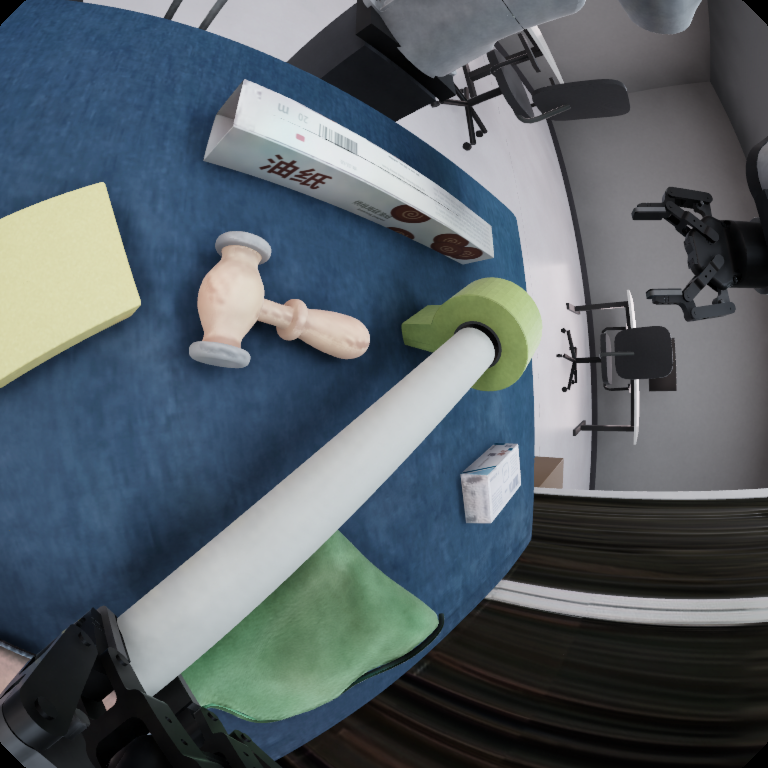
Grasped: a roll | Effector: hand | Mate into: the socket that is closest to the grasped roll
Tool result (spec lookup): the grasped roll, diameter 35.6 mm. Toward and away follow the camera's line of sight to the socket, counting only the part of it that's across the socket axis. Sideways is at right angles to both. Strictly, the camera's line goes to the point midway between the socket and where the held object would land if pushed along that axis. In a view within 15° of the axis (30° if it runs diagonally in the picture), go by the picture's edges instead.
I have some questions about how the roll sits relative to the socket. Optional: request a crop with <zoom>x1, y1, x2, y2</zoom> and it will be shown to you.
<zoom>370, 310, 510, 450</zoom>
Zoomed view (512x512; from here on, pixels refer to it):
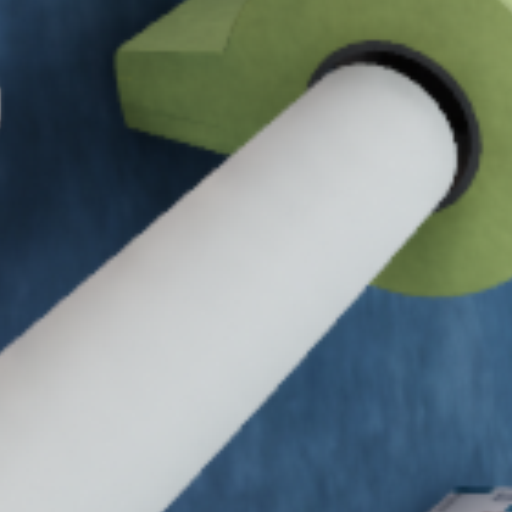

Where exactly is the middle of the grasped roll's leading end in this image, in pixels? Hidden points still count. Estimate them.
(379, 142)

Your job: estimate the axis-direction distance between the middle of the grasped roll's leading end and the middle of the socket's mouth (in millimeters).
4.6

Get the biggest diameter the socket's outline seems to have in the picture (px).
172

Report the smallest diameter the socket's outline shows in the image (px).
139

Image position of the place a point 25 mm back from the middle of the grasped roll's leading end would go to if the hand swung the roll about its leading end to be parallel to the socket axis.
(329, 197)

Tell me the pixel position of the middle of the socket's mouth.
(390, 130)

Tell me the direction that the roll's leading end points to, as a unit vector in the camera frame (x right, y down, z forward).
[0.61, -0.50, 0.61]

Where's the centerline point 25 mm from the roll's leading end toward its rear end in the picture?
(323, 197)

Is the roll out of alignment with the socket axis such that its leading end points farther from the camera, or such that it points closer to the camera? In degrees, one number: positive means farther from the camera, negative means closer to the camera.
-3

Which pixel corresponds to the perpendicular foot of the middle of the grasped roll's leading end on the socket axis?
(382, 140)

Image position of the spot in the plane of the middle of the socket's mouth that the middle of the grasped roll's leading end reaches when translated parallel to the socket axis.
(387, 132)

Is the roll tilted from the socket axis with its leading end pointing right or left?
right
